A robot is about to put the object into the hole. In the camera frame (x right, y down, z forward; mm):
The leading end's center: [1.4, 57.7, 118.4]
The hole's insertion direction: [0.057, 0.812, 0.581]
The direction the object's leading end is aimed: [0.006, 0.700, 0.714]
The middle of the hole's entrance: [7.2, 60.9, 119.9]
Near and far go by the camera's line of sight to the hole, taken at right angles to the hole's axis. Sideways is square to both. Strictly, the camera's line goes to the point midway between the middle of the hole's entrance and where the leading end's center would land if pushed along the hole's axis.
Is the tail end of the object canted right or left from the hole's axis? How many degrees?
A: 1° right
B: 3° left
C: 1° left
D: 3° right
D
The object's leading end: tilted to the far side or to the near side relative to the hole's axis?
far side
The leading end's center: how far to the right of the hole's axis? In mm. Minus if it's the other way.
-5.6
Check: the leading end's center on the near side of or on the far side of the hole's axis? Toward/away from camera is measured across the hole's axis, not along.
far side
